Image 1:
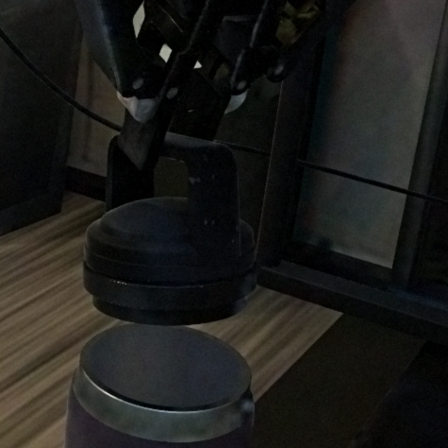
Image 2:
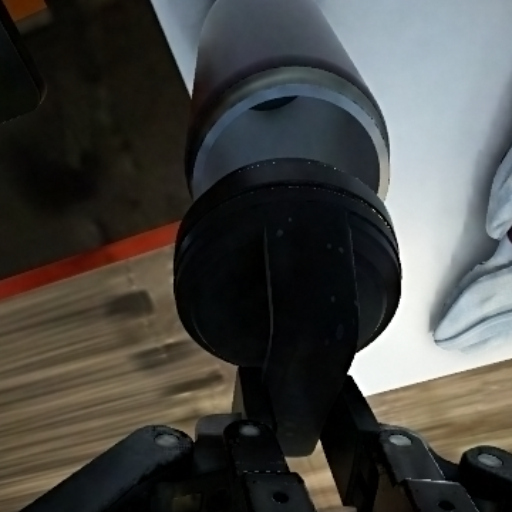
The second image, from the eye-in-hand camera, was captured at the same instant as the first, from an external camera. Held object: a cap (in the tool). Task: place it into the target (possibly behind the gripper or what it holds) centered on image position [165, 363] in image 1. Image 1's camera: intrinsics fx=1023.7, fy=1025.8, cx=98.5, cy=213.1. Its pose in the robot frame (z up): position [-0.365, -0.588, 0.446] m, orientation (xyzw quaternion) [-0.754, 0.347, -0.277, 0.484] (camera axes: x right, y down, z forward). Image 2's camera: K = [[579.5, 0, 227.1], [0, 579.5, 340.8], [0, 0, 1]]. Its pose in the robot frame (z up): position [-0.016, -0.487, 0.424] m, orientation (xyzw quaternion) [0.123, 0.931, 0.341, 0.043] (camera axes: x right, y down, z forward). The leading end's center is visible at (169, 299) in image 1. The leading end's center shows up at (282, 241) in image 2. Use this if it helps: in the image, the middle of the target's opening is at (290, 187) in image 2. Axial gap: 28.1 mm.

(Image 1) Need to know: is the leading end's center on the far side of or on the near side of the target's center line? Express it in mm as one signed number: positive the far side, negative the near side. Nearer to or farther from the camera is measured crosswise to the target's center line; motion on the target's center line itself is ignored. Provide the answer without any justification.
8.7
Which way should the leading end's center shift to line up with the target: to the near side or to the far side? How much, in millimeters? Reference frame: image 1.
Near side, 8.7 mm
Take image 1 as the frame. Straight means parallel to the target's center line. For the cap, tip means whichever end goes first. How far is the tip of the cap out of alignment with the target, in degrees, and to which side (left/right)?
6 degrees, right
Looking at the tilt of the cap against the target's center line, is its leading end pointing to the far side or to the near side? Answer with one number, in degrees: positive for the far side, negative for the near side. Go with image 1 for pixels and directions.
-8
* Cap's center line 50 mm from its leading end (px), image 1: (169, 190)
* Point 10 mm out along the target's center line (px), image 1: (168, 344)
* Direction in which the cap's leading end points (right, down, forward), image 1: [0.01, 0.97, 0.24]
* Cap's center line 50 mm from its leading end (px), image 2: (290, 347)
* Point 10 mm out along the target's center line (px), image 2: (292, 199)
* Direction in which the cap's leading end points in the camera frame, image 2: [0.01, -0.77, 0.64]
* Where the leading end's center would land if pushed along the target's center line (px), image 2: (277, 205)
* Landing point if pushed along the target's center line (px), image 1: (162, 353)
